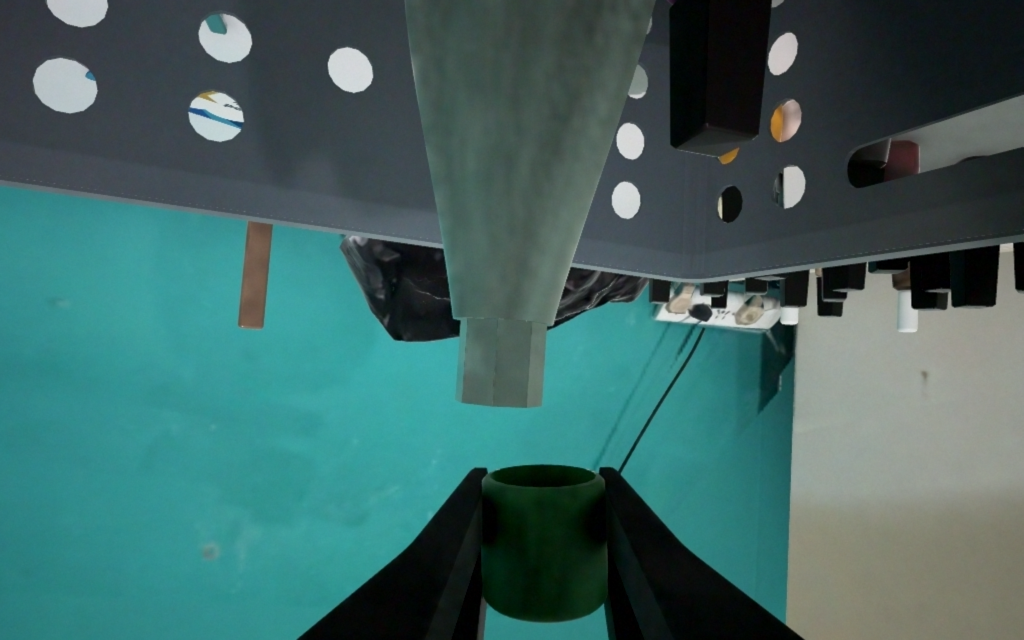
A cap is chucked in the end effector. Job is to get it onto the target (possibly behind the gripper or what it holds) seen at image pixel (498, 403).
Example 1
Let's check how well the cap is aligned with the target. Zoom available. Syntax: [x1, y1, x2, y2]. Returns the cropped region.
[420, 330, 730, 640]
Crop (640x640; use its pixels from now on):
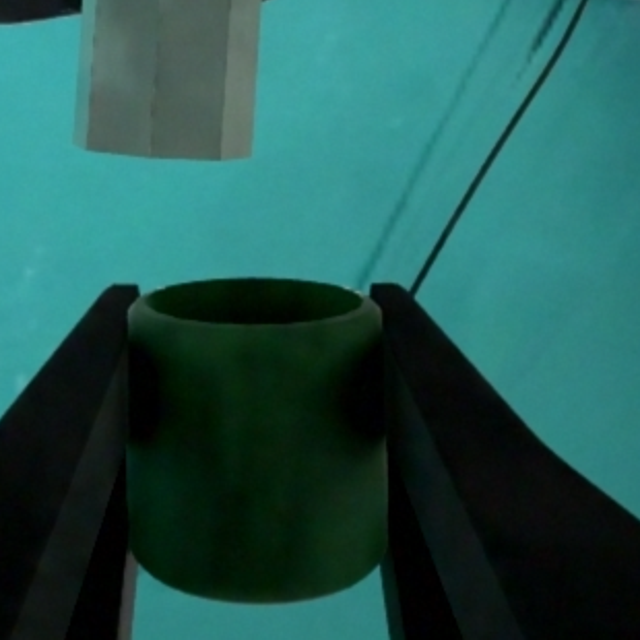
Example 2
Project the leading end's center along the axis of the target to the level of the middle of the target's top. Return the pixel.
[261, 168]
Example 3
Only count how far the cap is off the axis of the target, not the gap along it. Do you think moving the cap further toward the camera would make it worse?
Yes
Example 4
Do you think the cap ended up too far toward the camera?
Yes
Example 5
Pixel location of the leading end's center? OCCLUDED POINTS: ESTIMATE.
[253, 298]
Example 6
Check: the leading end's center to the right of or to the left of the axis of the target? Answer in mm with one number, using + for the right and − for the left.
9.6
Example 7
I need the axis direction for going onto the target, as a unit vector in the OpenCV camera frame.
[0.07, -1.00, 0.06]
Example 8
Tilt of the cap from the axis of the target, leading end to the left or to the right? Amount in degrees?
Left, 4°
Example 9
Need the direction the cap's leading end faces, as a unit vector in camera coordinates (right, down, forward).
[-0.01, -1.00, 0.06]
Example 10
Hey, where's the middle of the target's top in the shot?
[161, 150]
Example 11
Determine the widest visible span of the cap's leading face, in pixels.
255 px
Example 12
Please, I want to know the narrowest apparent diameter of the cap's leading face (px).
55 px
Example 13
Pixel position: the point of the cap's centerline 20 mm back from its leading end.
[256, 528]
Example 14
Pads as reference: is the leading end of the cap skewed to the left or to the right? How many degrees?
0°
